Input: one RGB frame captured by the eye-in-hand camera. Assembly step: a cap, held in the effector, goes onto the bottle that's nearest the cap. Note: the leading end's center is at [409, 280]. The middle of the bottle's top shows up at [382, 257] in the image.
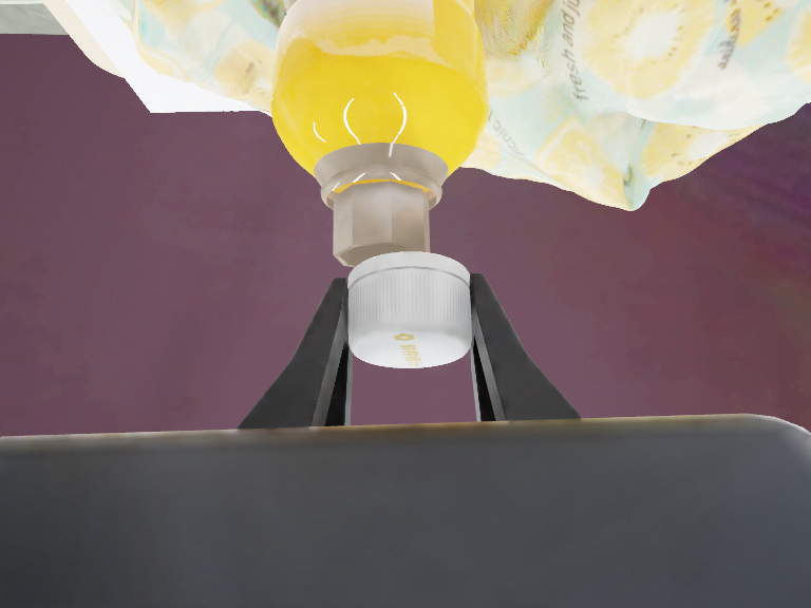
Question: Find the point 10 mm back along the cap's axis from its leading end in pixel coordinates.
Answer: [409, 316]

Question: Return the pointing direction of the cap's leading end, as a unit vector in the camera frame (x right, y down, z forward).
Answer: [-0.01, -0.92, 0.40]

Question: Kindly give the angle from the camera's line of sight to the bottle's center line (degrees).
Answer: 73

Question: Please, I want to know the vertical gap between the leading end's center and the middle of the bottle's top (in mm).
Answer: 7.3

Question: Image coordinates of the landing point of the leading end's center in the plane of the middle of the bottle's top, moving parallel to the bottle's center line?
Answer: [408, 252]

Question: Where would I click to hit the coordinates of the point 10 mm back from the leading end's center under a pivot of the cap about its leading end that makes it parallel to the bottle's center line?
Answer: [410, 318]

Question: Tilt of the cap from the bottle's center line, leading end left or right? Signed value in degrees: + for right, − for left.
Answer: 1

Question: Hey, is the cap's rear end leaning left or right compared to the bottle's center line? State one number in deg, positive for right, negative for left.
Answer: -1

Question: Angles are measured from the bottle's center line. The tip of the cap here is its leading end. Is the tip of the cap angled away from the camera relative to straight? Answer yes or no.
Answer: yes

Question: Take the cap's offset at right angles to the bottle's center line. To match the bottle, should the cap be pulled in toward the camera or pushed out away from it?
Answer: Pushed out

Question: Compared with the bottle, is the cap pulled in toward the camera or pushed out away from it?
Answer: Pulled in
